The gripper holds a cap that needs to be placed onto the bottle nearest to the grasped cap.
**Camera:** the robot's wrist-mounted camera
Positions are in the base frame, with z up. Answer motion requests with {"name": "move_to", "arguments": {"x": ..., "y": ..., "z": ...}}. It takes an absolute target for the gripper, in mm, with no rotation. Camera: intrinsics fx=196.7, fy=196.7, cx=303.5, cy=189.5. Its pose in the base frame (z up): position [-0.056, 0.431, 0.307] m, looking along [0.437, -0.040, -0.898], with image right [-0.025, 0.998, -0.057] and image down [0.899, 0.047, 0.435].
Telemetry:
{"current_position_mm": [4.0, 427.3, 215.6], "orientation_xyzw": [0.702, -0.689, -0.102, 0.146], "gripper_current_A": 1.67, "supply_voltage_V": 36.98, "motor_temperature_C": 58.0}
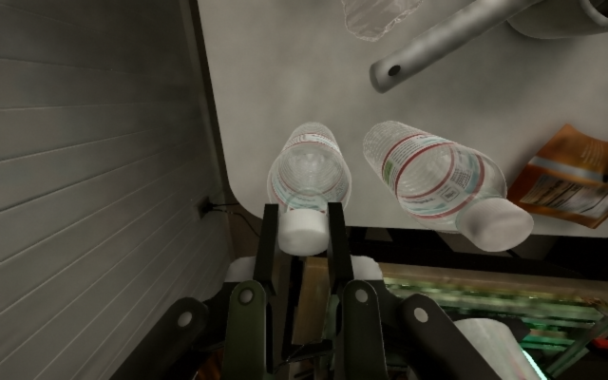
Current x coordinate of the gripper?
4.0
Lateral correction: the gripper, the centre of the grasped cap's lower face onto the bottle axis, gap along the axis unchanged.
{"name": "move_to", "arguments": {"x": 4.1, "y": 428.9, "z": 215.6}}
